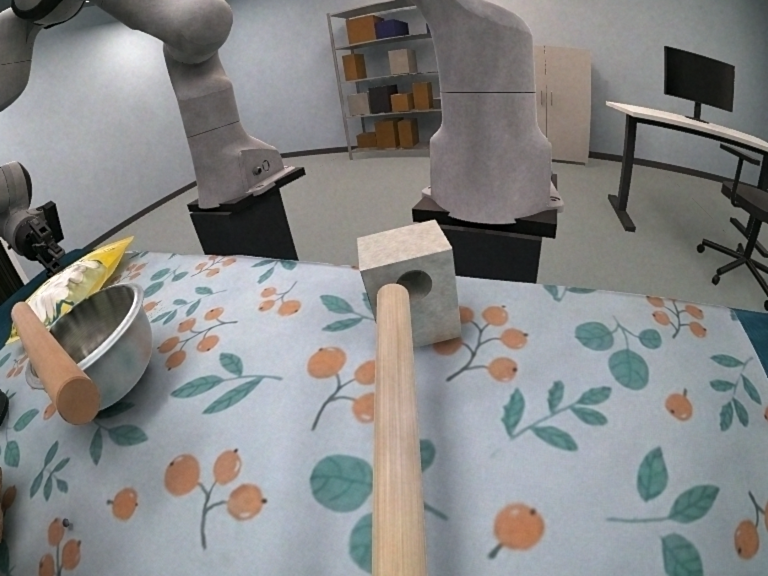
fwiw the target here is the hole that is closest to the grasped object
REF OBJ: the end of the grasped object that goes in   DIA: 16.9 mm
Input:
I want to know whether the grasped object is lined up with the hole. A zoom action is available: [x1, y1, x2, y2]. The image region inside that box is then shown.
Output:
[280, 240, 470, 430]
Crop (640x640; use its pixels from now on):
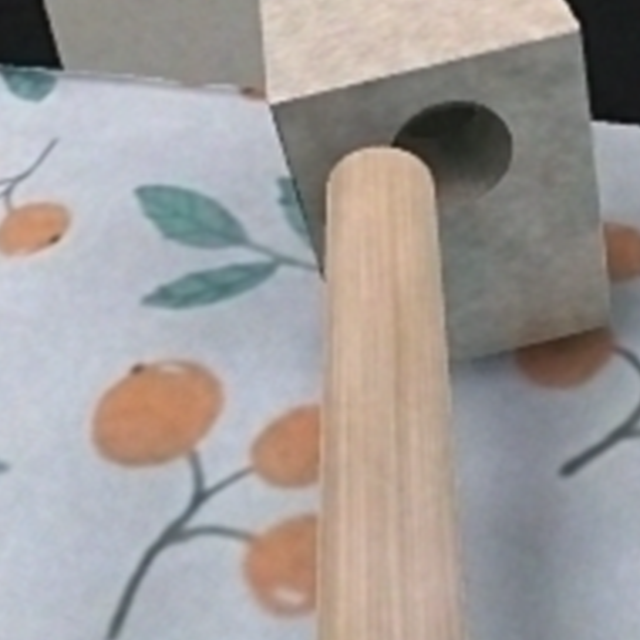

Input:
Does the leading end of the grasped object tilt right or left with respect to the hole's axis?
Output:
Right

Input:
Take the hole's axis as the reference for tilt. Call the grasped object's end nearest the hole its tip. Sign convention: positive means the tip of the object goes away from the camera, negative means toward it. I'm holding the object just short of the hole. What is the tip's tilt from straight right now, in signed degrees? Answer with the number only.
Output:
-3

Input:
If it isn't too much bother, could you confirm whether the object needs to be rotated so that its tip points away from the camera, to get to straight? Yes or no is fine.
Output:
Yes

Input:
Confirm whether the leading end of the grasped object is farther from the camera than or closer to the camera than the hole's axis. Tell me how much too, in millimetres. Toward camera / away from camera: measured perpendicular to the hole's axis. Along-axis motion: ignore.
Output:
Closer, 9.3 mm

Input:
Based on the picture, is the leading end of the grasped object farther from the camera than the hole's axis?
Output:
No
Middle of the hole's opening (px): (451, 155)
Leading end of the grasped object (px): (380, 185)
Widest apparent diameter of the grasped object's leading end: 106 px
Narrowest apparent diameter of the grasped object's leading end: 82 px
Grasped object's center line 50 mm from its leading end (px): (387, 435)
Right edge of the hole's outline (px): (512, 139)
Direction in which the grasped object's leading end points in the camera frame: [0.00, -0.62, 0.79]
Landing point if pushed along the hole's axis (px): (368, 131)
